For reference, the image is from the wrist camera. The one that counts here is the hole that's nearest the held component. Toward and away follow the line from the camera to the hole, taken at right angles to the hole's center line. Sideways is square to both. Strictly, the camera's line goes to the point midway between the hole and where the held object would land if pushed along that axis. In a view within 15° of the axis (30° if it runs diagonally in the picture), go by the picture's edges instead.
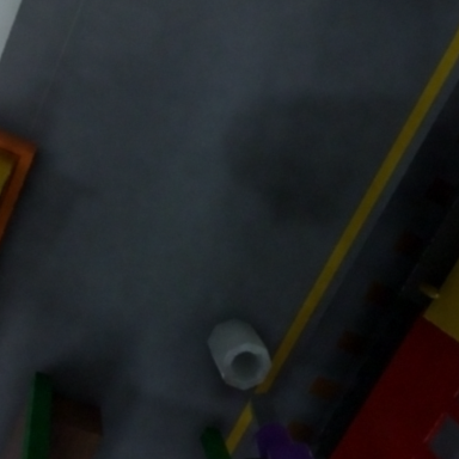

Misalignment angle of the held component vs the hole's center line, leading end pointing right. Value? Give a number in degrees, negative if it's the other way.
6
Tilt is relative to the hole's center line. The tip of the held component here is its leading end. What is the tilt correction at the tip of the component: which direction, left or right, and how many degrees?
Left, 6°
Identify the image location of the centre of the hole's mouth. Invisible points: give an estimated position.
(246, 366)
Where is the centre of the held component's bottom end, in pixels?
(258, 398)
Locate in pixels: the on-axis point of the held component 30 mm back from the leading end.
(275, 448)
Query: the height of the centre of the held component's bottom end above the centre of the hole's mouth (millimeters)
24 mm
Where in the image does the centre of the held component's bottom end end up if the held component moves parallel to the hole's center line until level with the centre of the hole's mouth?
(241, 367)
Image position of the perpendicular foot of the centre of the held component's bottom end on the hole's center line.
(264, 397)
